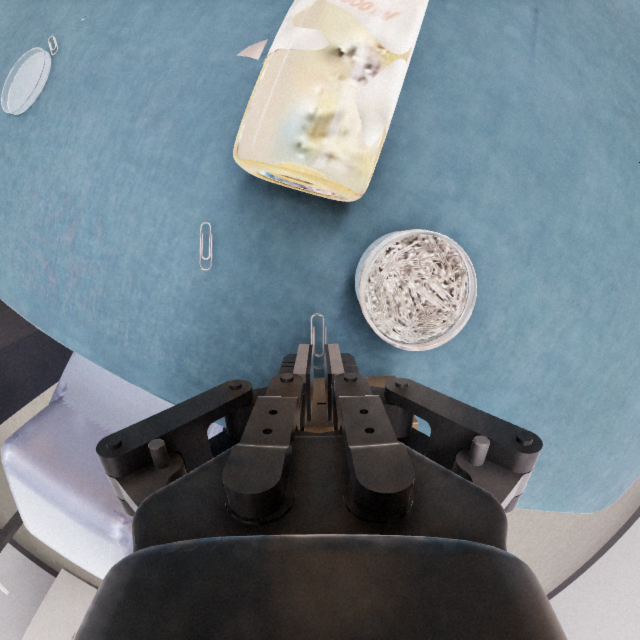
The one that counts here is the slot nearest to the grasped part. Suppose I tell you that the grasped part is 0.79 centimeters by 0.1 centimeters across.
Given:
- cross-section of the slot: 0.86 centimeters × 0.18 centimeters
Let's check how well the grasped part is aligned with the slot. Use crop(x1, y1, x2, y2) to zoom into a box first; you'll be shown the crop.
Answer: crop(230, 280, 370, 420)
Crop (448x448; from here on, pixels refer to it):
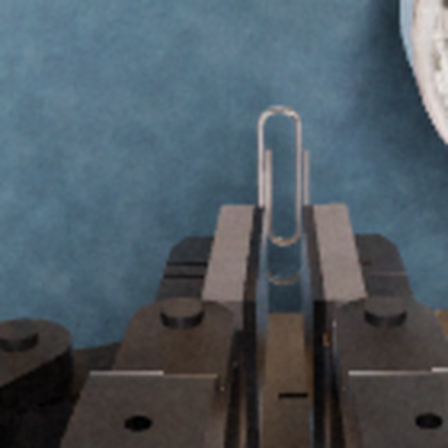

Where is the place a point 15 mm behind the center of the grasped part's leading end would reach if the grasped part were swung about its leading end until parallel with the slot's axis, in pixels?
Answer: (283, 195)

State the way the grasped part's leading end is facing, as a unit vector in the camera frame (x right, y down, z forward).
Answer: [0.01, 0.98, 0.20]

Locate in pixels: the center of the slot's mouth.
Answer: (301, 395)

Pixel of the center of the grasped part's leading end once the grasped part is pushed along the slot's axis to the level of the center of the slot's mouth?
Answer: (286, 394)

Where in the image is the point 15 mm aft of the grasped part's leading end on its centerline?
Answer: (283, 192)

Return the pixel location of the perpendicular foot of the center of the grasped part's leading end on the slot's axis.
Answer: (300, 285)

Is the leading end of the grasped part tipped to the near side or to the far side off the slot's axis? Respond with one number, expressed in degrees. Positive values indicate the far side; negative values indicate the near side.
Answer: -4.9

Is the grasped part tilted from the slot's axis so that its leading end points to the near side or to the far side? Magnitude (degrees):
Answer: 4.9° to the near side

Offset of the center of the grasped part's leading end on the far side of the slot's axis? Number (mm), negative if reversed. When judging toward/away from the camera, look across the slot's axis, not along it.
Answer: 0

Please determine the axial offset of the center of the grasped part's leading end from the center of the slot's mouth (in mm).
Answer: 20

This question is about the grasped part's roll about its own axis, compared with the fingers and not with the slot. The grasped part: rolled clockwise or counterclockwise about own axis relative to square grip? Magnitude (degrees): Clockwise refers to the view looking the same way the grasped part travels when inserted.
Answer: Hard to tell from this view: probably between 18.0° clockwise and 12.0° counterclockwise. A closer look or another angle would help.

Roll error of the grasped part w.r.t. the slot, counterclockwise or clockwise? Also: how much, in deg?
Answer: Unclear from this view: somewhere between 15.0° clockwise and 16.0° counterclockwise. I'd look again from closer, or from another side.

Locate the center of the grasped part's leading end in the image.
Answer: (284, 284)
